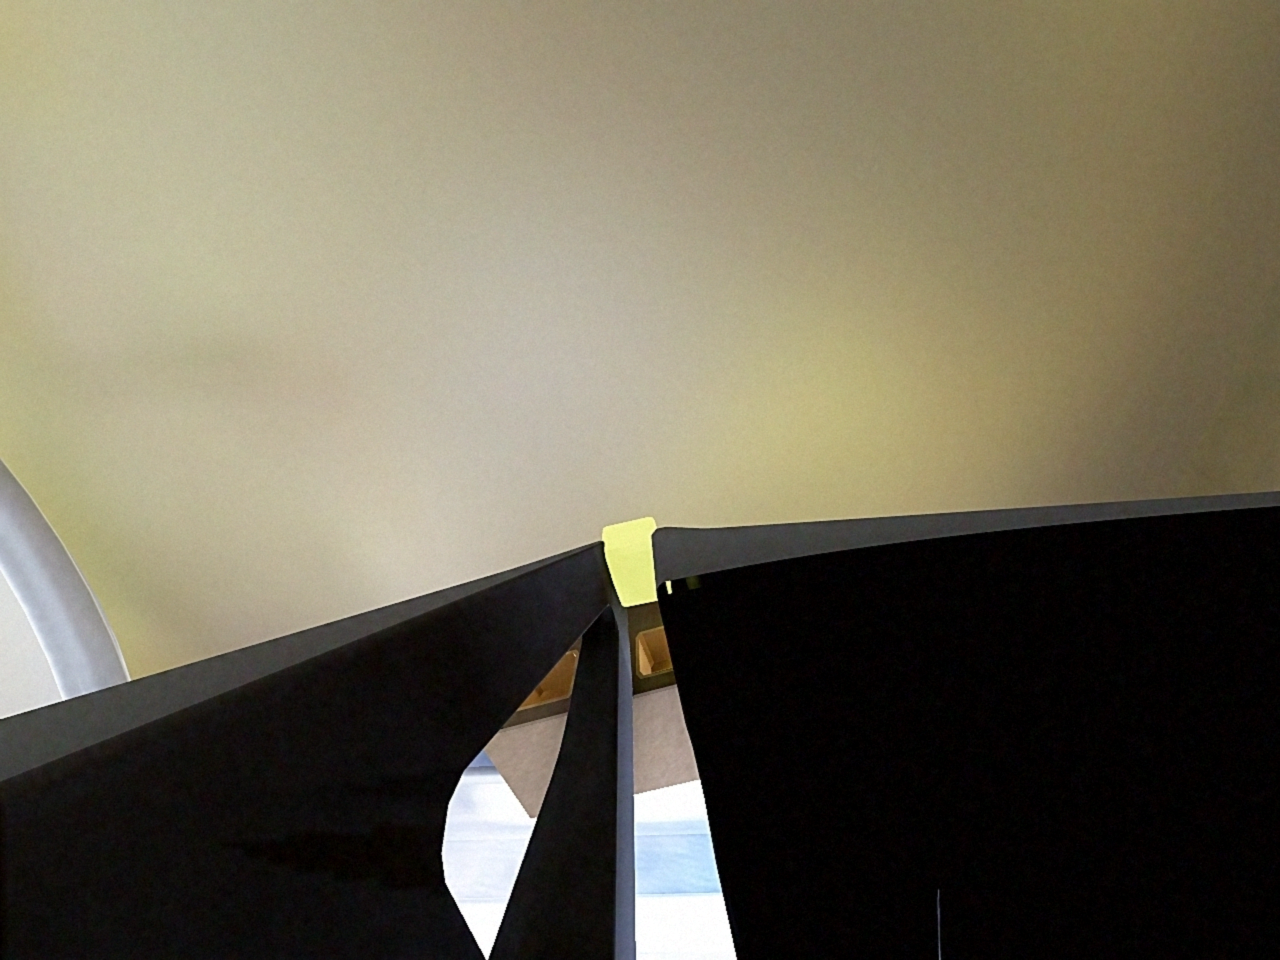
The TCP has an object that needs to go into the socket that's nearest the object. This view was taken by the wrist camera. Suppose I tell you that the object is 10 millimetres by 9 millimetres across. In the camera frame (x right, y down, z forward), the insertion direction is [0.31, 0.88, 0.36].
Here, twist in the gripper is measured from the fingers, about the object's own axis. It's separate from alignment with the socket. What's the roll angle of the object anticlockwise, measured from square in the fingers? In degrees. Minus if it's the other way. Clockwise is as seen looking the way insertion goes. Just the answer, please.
-2
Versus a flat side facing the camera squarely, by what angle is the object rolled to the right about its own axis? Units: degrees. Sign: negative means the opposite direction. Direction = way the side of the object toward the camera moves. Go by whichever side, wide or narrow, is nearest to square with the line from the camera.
-13
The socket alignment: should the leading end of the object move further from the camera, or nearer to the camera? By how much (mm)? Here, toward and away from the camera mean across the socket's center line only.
4 mm nearer
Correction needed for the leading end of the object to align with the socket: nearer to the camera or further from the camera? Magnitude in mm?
4 mm nearer
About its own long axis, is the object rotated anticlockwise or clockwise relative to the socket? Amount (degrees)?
3 degrees clockwise
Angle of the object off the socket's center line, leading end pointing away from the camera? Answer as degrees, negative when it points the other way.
9
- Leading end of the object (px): (646, 588)
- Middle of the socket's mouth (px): (667, 646)
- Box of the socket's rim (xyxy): [638, 620, 701, 676]
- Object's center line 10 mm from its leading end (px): (632, 550)
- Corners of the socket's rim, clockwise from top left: (638, 634), (693, 620), (701, 660), (639, 676)
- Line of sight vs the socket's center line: 47 degrees
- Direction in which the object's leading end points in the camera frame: [0.26, 0.83, 0.50]
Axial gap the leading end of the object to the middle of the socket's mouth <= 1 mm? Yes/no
No
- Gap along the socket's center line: 11 mm
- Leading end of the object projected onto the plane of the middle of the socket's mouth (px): (663, 632)
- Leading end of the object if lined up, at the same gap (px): (650, 601)
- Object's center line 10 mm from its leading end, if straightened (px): (630, 546)
